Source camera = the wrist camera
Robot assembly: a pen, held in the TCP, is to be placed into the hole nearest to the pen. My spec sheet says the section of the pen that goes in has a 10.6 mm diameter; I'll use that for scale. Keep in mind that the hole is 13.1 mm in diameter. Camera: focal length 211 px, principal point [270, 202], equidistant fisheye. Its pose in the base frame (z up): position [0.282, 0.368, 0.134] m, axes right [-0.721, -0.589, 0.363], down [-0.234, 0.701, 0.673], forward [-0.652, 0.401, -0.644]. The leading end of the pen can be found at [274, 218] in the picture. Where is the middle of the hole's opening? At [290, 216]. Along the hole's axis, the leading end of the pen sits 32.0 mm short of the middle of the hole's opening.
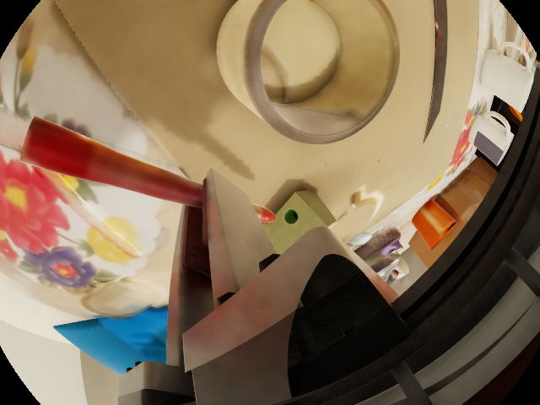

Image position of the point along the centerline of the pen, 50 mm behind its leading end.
[236, 207]
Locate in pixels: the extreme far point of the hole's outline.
[284, 218]
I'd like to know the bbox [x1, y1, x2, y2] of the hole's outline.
[284, 209, 297, 224]
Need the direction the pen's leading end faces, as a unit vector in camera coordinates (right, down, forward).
[0.43, 0.19, 0.89]
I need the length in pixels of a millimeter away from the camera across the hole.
1.0
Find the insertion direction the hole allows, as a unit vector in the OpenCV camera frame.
[0.50, -0.08, 0.87]
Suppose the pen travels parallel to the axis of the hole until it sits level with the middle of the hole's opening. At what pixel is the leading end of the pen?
[291, 213]
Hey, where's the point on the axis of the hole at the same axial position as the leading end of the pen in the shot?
[273, 222]
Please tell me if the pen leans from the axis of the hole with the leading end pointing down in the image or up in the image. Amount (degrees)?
Down, 13°
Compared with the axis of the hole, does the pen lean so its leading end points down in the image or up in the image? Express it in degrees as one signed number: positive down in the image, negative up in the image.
+13
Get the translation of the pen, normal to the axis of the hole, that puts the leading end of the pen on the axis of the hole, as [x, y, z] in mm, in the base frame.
[-0.8, 2.9, 1.7]
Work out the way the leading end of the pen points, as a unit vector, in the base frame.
[-0.93, 0.23, -0.29]
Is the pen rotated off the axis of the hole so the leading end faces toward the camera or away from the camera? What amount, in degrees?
Away, 9°
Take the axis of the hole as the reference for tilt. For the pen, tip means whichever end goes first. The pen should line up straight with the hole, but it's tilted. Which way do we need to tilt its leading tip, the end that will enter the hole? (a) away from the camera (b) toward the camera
b
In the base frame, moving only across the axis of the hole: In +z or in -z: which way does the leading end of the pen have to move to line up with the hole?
+z
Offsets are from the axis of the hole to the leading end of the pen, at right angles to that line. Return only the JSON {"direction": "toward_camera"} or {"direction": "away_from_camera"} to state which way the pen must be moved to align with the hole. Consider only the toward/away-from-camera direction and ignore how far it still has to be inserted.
{"direction": "away_from_camera"}
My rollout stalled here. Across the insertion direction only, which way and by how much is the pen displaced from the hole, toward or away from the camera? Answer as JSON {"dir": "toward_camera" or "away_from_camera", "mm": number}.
{"dir": "toward_camera", "mm": 1.8}
